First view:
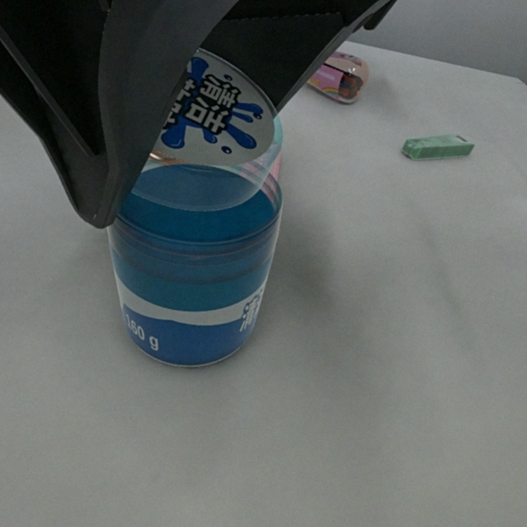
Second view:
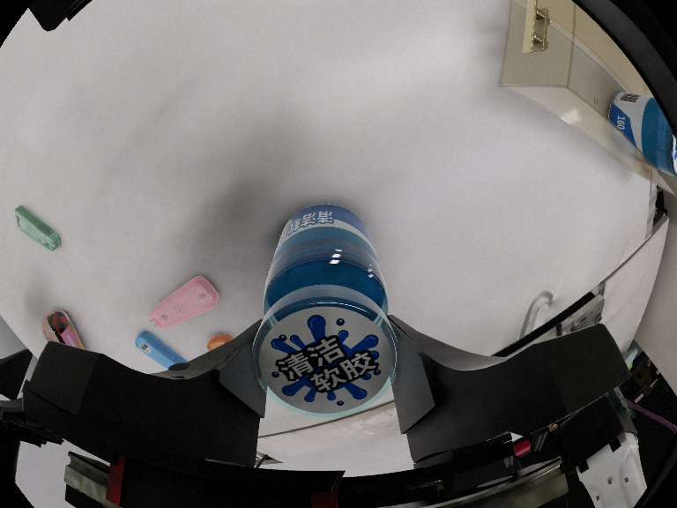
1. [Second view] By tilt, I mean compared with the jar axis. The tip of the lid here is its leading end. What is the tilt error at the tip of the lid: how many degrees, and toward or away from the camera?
17° away from the camera
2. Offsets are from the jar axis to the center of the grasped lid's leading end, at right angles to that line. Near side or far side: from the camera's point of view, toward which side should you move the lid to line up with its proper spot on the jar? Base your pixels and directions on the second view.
Near side
